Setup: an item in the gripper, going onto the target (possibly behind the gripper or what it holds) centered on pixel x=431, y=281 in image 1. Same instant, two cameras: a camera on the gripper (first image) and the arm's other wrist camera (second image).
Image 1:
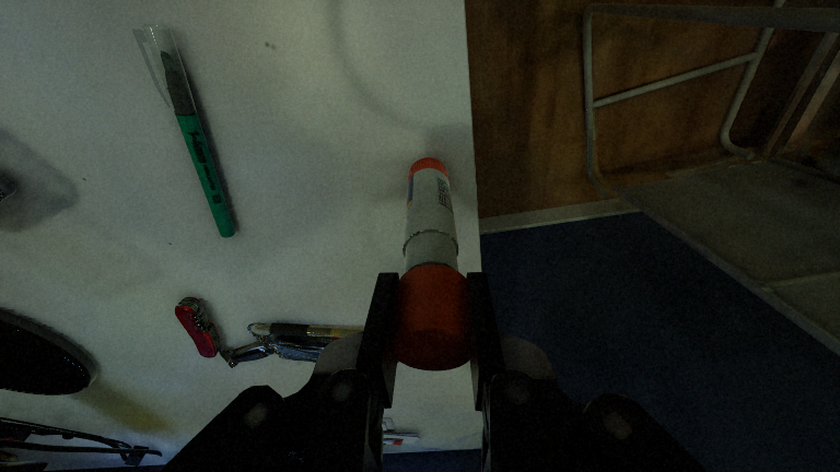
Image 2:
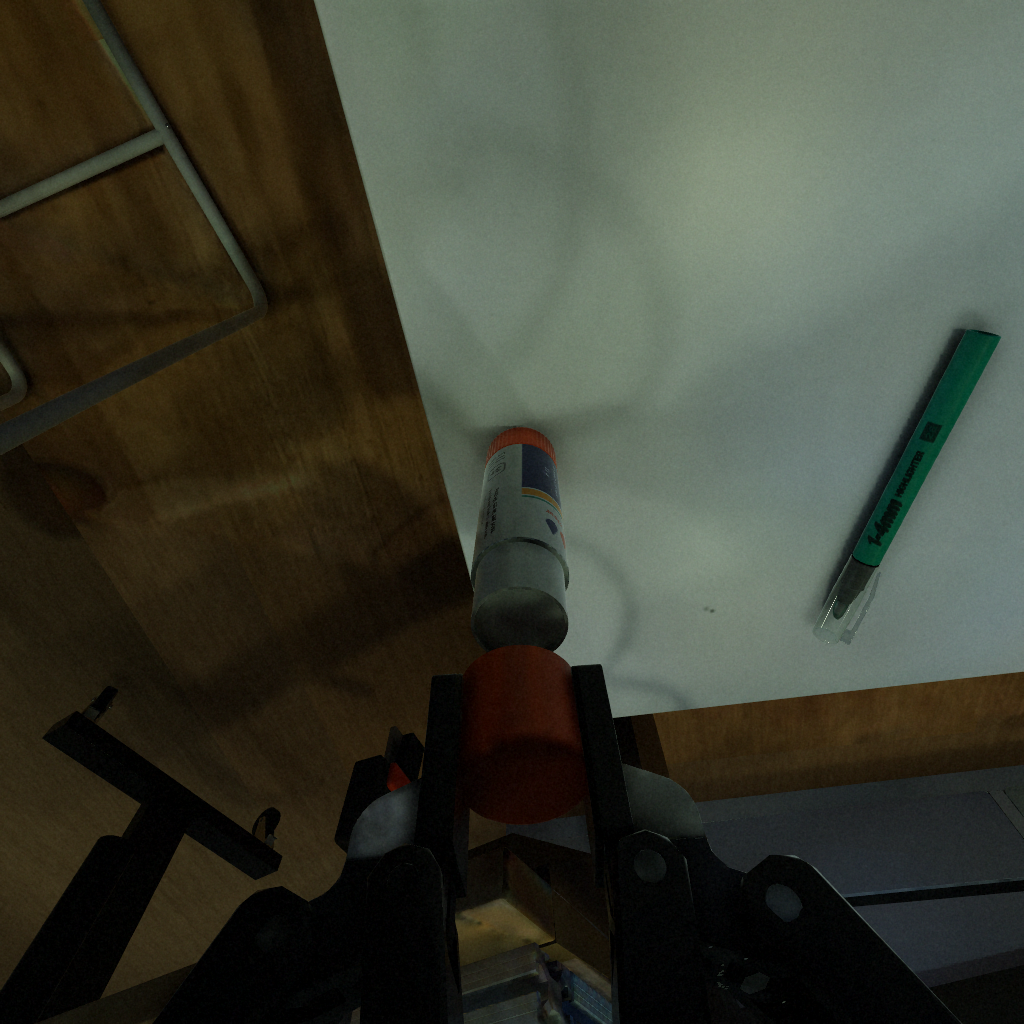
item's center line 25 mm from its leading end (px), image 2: [524, 783]
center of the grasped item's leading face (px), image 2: [518, 689]
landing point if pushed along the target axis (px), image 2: [519, 652]
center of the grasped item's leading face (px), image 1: [433, 289]
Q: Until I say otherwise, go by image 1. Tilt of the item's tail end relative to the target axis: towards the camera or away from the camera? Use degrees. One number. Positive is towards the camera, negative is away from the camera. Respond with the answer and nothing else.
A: -1.4
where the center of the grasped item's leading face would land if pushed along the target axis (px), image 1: [432, 266]
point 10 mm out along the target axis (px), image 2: [519, 654]
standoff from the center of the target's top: 12.1 mm
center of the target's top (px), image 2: [519, 625]
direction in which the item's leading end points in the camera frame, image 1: [0.06, -0.65, 0.76]
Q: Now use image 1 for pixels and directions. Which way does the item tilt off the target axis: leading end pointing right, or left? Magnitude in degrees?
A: right, 3.0°
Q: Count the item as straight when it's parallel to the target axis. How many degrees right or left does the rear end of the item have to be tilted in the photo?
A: 3.0° right.
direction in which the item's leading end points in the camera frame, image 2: [-0.03, -0.47, 0.88]
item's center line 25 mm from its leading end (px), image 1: [431, 351]
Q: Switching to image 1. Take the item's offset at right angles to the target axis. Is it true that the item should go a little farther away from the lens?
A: Yes
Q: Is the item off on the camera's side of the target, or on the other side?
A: the camera's side
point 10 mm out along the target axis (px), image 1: [432, 300]
